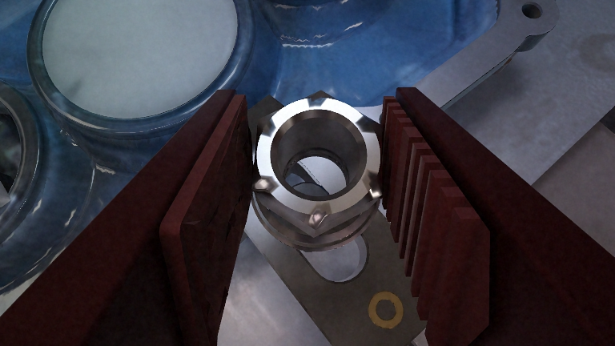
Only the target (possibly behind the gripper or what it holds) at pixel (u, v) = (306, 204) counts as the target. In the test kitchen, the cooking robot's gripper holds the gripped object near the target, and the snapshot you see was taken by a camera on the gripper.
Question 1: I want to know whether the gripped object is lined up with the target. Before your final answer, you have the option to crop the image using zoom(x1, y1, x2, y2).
zoom(230, 70, 460, 300)
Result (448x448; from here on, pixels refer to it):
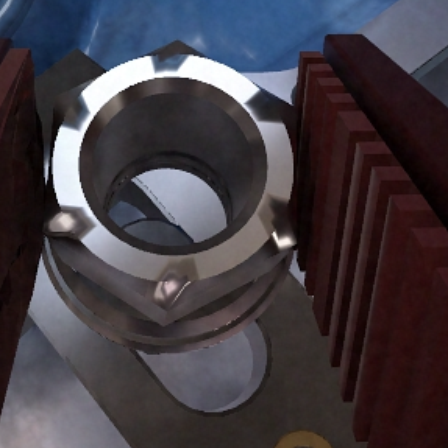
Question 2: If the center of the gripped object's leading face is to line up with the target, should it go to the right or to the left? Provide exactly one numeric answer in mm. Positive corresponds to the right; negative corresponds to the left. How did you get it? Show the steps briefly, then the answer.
Bottom at x=166, y=225, target at x=150, y=262
Gap along the axis ≈ 12.6 mm
Pushed straight on, it lands at x=165, y=246
Its miss has a component of 15.6 px to the right
Scale that way ≈ 6.96 px/mm
Offset = 15.6 / 6.96 = 2.2 mm
Answer: -2.2
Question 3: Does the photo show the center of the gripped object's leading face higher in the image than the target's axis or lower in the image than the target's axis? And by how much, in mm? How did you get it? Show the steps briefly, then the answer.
Bottom at x=166, y=225, target at x=150, y=262
Gap along the axis ≈ 12.6 mm
Pushed straight on, it lands at x=165, y=246
Its miss has a component of 15.5 px toward the top of the picture
Scale that way ≈ 6.81 px/mm
Offset = 15.5 / 6.81 = 2.3 mm
Answer: 2.3 mm higher
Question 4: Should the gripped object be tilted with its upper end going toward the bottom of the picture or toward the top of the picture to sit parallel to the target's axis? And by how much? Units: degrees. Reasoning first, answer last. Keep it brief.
Bottom at x=166, y=225
20 mm back along its center line: x=171, y=178
If it were straight, that would be at x=168, y=176
The difference has a component of 2.8 px toward the bottom of the picture
At about 9.55 px/mm, that's 2.8 / 9.55 = 0.3 mm
Its upper end leans asin(0.3 / 20) = 1° that way, so its bottom points toward the top of the picture
Answer: 1° up
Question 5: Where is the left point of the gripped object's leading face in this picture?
x=40, y=225
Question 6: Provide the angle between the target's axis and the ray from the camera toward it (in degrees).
11
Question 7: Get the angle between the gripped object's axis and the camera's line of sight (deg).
13
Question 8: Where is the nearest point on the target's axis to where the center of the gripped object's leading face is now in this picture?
x=149, y=243
